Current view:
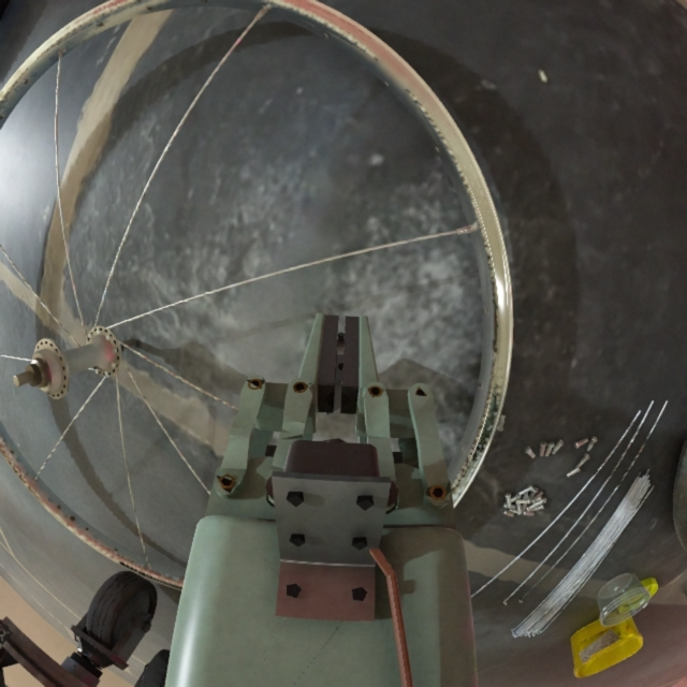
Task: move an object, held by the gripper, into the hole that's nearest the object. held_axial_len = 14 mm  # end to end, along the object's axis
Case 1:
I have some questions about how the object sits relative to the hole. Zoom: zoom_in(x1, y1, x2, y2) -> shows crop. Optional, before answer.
zoom_in(280, 300, 390, 410)
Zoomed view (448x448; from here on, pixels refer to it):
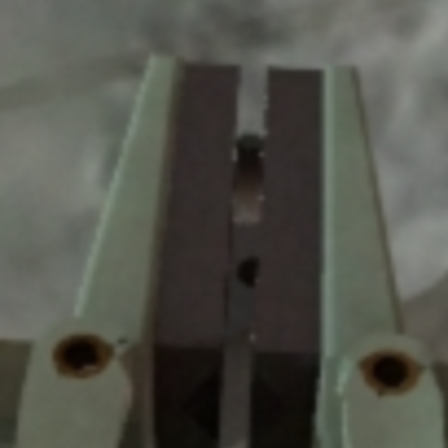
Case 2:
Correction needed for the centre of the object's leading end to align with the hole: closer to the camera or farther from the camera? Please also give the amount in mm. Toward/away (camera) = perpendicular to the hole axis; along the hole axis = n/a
farther, 4.2 mm
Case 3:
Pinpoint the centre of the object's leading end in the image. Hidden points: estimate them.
(245, 212)
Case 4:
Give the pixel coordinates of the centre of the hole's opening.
(258, 272)
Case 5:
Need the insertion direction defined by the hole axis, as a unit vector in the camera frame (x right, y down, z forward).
[-0.08, 0.75, 0.65]
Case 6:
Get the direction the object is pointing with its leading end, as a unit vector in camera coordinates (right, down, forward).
[-0.05, 0.76, 0.65]
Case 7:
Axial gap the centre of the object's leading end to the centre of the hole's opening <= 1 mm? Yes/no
no
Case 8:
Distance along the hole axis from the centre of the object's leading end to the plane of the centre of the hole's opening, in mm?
16.1 mm
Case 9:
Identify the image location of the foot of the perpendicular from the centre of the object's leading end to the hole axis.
(266, 195)
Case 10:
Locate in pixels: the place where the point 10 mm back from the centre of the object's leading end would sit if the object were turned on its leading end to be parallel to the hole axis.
(250, 160)
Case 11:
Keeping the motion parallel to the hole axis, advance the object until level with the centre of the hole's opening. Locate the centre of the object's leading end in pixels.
(238, 290)
